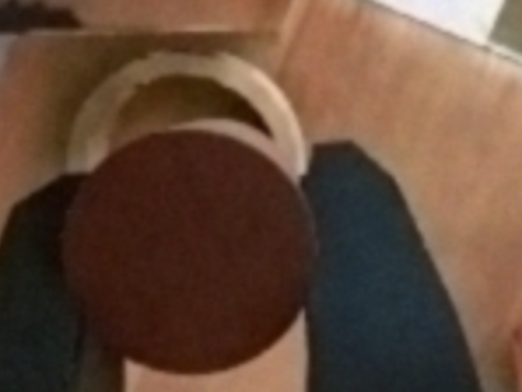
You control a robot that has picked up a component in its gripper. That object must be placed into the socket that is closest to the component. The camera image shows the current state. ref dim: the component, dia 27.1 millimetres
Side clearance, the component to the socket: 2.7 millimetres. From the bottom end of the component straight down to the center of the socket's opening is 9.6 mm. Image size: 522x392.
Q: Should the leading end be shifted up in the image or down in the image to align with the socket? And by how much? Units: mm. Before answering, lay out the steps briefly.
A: Leading end at (214,203), socket at (181,170)
Gap along the axis ≈ 9.6 mm
Pushed straight in, it lands at (221,191)
Its miss has a component of 20.0 px down in the image
Scale that way ≈ 5.74 px/mm
Offset = 20.0 / 5.74 = 3.5 mm
Final answer: up, 3.5 mm
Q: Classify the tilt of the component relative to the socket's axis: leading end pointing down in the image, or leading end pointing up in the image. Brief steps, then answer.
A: Leading end at (214,203)
50 mm back along its center line: (188,254)
If it were straight, that would be at (160,296)
The difference has a component of 42.8 px up in the image
At about 8.82 px/mm, that's 42.8 / 8.82 = 4.9 mm
Its back end leans asin(4.9 / 50) = 6° that way, so its leading end points down in the image
Final answer: down
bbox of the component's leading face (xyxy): [130, 118, 300, 285]
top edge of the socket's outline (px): (181,74)
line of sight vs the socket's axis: 13°
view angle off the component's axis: 7°
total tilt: 6°
